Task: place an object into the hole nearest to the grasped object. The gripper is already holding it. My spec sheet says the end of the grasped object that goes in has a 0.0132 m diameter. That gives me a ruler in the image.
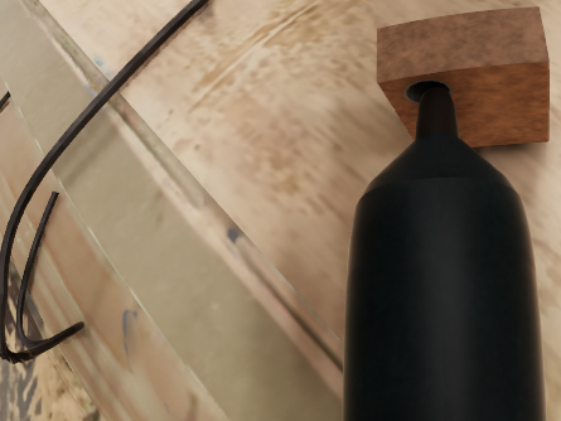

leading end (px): (436, 97)
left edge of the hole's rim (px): (406, 93)
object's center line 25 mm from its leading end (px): (437, 146)
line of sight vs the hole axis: 55°
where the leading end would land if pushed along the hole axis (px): (436, 92)
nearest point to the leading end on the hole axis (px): (428, 97)

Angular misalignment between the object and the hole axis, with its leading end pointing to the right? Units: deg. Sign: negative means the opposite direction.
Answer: 1

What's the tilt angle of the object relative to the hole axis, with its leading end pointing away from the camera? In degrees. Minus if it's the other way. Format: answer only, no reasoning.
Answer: 14

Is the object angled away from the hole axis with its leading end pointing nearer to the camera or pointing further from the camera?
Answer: further

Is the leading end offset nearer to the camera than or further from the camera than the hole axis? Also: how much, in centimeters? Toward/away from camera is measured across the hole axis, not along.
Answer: 0.1 cm further

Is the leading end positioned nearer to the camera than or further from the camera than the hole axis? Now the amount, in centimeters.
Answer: 0.1 cm further

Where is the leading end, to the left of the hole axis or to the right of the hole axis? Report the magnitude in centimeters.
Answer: 0.3 cm right
